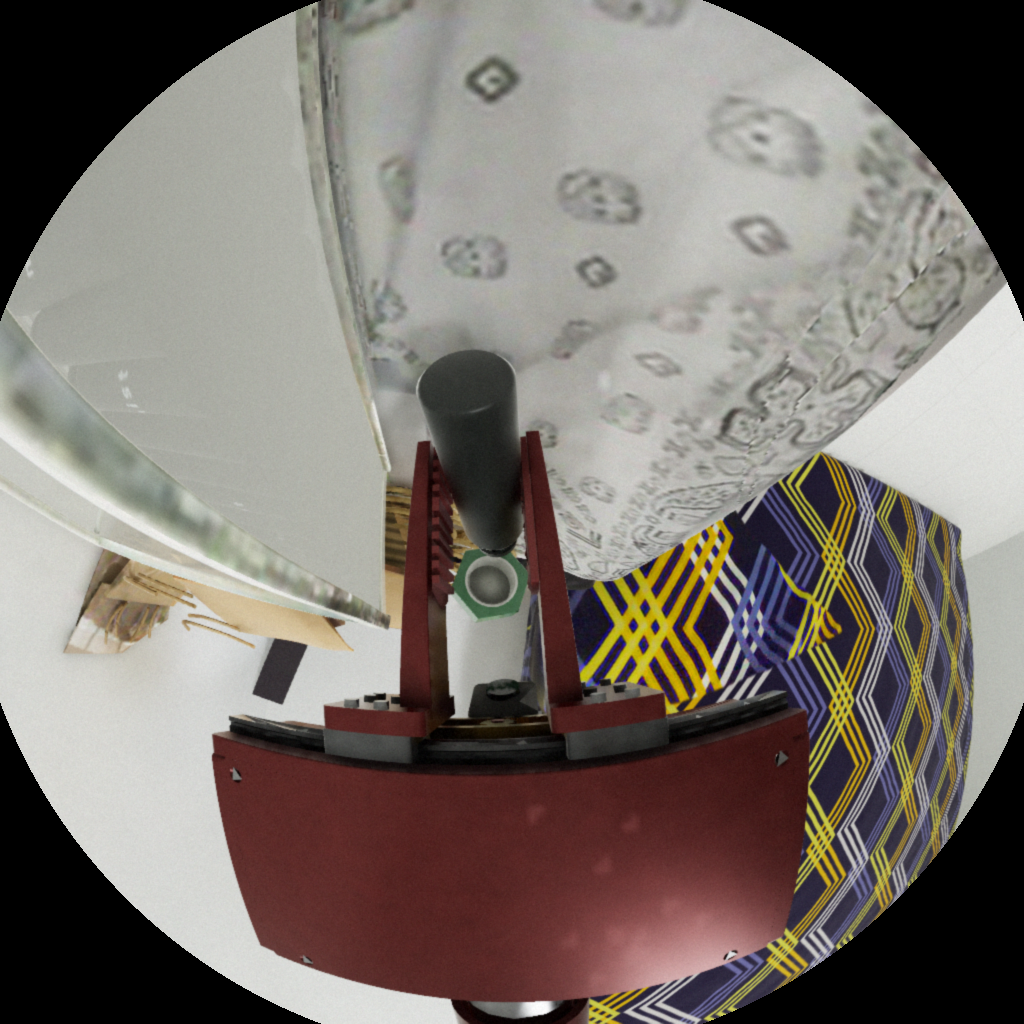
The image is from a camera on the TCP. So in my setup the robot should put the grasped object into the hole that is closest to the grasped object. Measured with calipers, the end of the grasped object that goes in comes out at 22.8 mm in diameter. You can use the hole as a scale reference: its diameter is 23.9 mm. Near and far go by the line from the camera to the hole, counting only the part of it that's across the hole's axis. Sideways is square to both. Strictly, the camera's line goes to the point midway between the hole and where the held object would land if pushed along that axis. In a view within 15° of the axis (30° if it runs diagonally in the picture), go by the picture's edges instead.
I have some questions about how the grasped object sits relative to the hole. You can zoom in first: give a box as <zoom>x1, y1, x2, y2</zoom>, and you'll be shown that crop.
<zoom>370, 400, 610, 640</zoom>
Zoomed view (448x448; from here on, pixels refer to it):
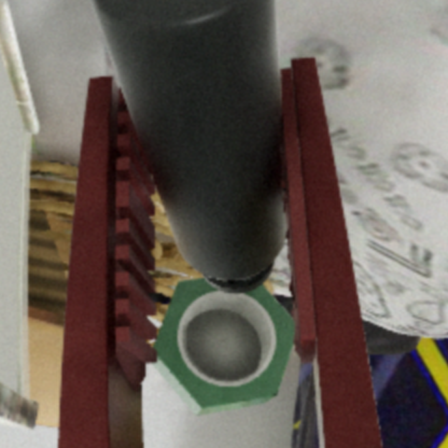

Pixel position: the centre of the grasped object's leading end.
[237, 260]

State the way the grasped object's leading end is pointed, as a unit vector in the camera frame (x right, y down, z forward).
[0.06, 0.49, 0.87]

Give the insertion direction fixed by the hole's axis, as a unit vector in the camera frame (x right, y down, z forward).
[-0.17, 0.38, 0.91]

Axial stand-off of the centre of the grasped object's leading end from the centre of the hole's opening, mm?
Hard to tell from nearly end-on: probably 30 to 50 mm. A side view would settle it.

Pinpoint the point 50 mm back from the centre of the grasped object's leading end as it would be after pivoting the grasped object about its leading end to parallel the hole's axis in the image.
[281, 162]

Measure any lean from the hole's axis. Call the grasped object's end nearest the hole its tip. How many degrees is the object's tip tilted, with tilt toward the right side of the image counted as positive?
15°

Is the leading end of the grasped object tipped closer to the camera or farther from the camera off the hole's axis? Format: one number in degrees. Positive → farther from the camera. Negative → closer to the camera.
0

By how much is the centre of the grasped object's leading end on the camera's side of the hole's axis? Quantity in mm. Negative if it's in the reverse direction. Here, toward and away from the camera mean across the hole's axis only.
-8

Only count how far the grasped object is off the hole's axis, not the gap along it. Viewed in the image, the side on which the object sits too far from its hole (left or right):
Left

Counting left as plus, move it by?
-6 mm
